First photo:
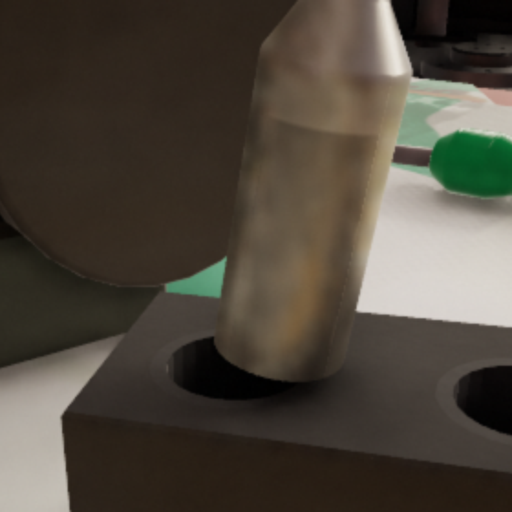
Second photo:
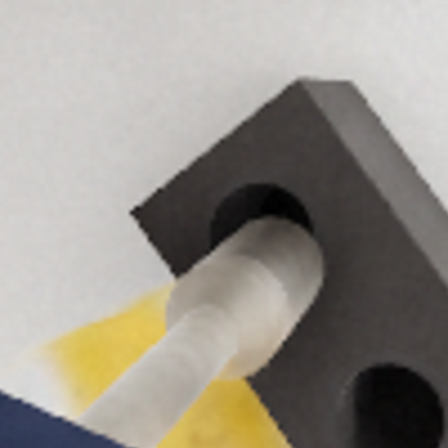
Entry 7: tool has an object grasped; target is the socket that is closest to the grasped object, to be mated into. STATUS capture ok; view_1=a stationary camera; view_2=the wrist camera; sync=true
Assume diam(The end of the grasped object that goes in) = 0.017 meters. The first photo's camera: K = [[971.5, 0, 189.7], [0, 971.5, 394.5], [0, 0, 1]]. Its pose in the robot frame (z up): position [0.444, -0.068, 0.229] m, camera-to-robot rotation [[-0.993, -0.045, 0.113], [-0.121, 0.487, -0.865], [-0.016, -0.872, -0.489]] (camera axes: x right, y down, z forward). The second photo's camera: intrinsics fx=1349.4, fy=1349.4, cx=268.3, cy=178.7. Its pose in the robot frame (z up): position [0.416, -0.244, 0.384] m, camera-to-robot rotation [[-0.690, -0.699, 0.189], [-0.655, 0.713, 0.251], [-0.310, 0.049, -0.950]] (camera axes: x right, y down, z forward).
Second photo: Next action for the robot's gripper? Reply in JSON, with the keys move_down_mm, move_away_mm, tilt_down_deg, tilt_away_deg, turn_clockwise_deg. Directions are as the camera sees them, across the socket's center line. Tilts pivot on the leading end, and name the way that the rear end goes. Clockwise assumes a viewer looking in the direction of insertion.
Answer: {"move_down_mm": -5.3, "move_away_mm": 1.7, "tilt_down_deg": -8, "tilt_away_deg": 3, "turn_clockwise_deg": 0}
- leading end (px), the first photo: (278, 350)
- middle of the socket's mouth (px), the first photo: (235, 365)
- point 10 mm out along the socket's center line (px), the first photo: (236, 294)
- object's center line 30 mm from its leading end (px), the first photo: (324, 115)
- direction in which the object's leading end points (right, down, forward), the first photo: [-0.13, 0.85, 0.51]
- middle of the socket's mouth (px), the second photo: (260, 237)
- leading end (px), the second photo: (274, 266)
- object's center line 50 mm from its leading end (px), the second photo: (193, 352)
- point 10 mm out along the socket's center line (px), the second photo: (240, 243)
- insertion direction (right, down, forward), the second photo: [0.31, -0.05, 0.95]
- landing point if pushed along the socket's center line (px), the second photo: (279, 264)
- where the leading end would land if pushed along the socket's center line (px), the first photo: (277, 370)
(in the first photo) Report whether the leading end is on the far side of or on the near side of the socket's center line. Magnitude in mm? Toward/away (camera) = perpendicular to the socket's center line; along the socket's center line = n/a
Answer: near side, 1.2 mm
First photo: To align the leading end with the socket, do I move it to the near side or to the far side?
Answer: far side
